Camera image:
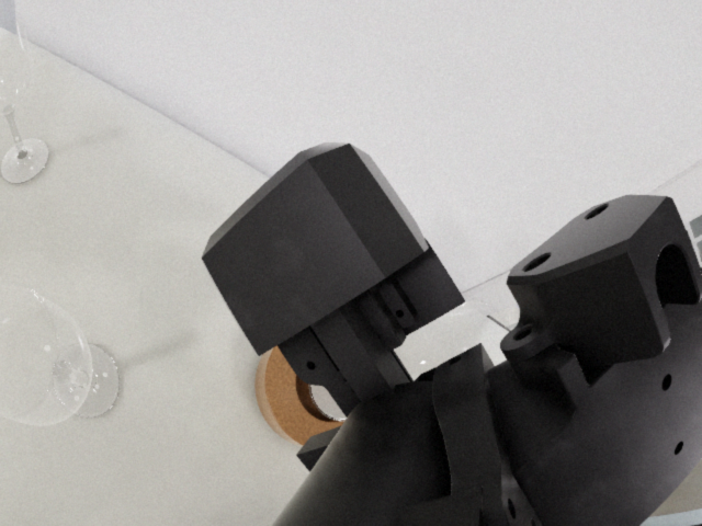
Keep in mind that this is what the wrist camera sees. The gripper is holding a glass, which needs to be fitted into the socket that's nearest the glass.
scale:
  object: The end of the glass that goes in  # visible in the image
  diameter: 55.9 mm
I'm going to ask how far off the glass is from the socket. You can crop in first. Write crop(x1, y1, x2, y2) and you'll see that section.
crop(240, 176, 590, 526)
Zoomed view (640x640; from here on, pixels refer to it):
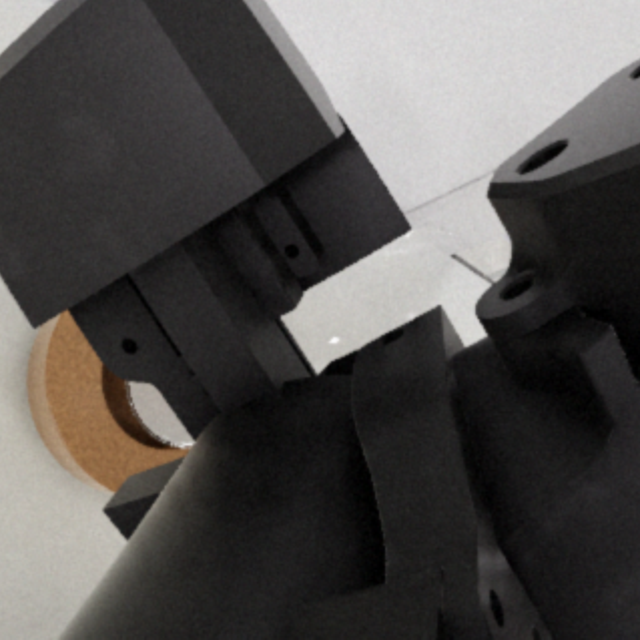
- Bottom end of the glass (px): (185, 383)
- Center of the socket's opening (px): (168, 380)
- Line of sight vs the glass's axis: 28 degrees
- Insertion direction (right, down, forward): [-0.50, 0.39, 0.77]
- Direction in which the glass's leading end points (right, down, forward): [-0.49, 0.40, 0.77]
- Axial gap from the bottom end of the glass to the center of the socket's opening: 0.3 mm
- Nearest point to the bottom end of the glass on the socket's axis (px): (168, 379)
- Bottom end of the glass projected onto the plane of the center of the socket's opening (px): (184, 383)
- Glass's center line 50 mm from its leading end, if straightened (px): (251, 371)
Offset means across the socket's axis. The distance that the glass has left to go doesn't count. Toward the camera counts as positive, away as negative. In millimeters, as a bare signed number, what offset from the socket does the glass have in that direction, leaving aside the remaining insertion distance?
-7.3
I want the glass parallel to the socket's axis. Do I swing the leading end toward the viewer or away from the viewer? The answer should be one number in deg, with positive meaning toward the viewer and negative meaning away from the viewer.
0
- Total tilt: 0 degrees
